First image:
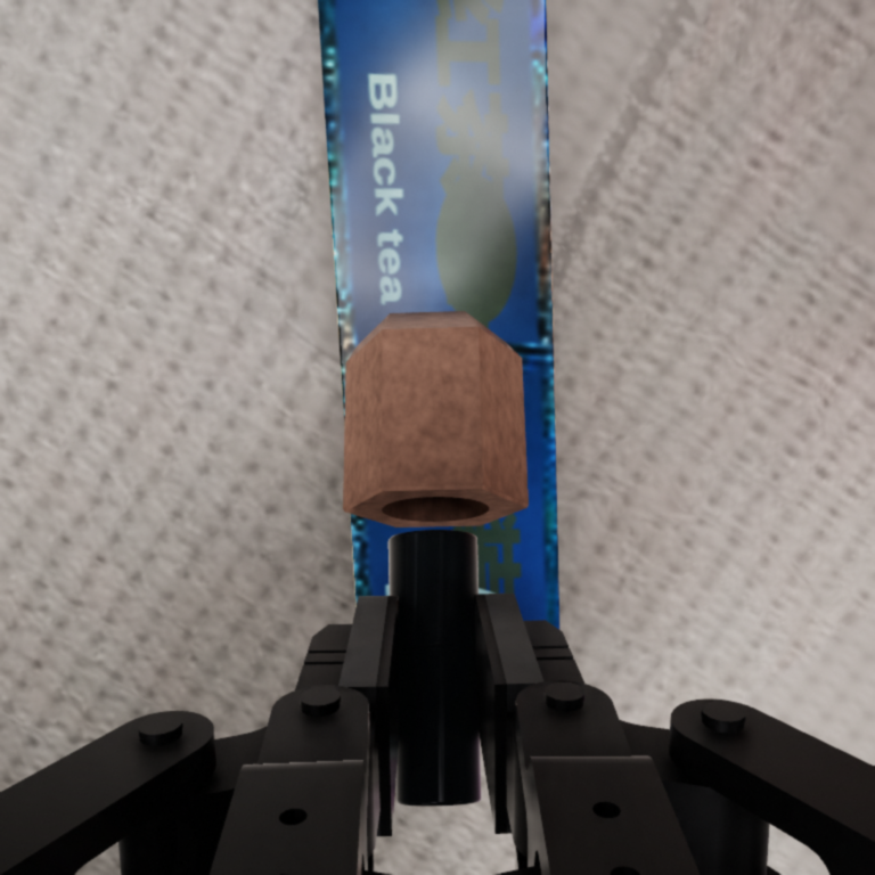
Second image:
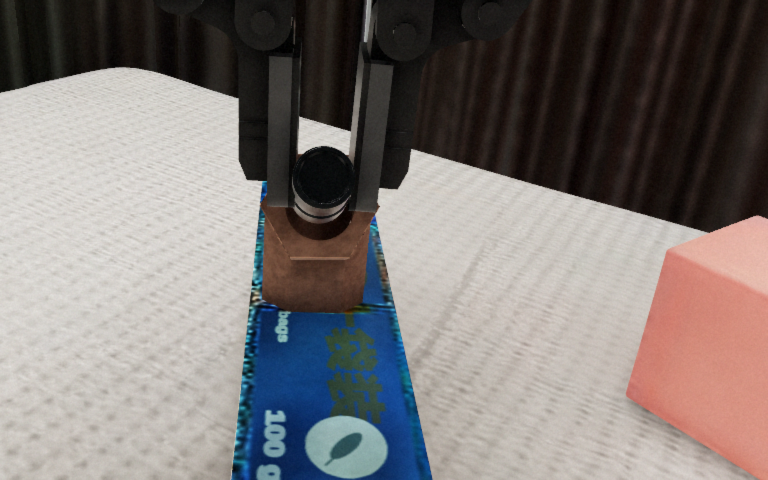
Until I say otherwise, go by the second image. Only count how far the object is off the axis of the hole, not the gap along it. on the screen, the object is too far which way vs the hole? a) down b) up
b
